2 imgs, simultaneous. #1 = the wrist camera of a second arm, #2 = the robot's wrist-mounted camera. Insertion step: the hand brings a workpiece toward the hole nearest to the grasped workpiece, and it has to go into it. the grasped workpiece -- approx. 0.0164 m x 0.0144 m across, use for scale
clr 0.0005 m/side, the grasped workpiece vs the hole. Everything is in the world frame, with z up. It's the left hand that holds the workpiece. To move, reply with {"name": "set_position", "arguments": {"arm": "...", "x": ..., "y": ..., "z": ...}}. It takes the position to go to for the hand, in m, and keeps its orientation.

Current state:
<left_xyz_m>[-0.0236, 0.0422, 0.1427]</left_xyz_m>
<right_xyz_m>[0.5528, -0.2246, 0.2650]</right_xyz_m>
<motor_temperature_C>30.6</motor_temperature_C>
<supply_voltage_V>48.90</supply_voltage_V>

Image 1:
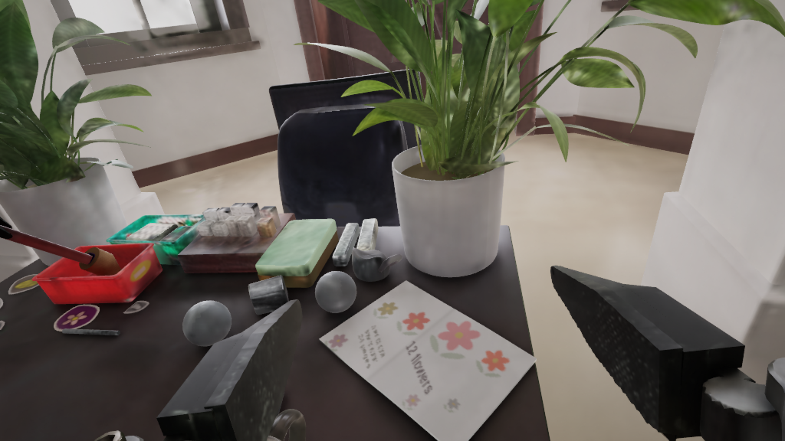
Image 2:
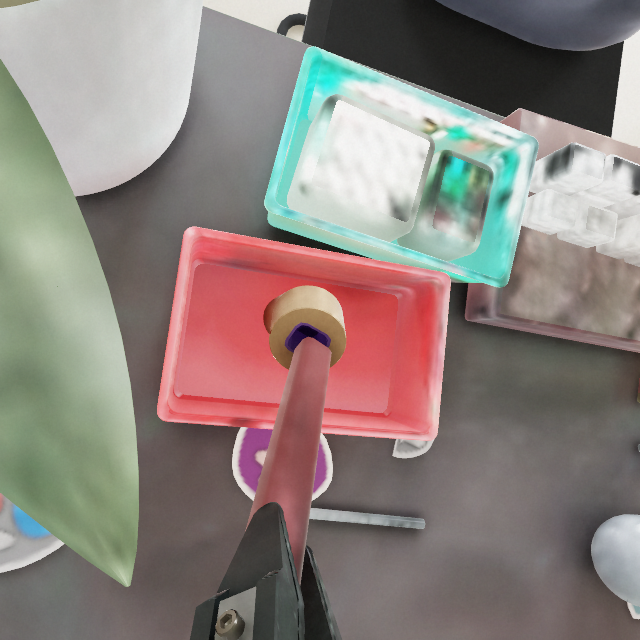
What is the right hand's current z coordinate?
0.2650 m
